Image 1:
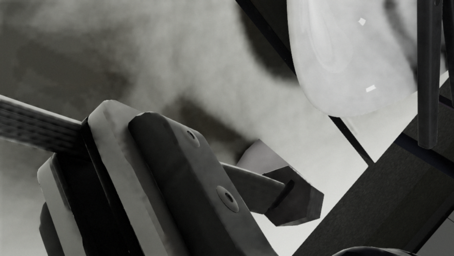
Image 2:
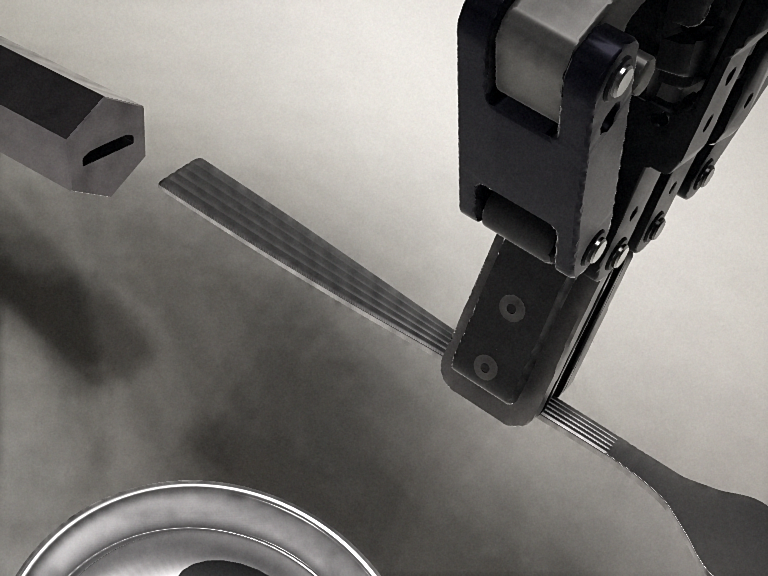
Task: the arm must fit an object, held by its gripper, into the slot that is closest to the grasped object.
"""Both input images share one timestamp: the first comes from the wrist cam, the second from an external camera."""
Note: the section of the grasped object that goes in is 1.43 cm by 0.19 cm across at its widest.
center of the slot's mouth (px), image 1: (282, 195)
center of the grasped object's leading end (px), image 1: (274, 199)
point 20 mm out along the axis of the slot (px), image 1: (272, 192)
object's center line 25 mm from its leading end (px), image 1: (245, 190)
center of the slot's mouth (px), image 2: (108, 148)
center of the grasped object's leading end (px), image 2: (177, 170)
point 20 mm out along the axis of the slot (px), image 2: (168, 180)
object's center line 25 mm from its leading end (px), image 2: (263, 226)
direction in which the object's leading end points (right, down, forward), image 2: [-0.79, -0.52, 0.32]
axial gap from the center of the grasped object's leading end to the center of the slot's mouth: 21.3 mm
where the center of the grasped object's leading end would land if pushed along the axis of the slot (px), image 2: (112, 136)
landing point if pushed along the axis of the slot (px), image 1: (284, 202)
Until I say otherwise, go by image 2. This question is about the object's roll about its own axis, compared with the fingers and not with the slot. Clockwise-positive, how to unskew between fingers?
+14.1°
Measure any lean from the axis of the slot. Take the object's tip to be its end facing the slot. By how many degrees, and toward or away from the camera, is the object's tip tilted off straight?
10.4 degrees, toward the camera.
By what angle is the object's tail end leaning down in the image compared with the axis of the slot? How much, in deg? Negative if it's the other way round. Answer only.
5.4
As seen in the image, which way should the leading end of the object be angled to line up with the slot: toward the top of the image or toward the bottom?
bottom
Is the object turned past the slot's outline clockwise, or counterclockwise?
counterclockwise
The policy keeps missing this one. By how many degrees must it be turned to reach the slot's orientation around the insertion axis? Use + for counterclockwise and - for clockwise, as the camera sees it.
-2.7°
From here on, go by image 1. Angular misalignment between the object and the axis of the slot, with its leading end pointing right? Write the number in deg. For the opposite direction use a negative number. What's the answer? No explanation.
10.9
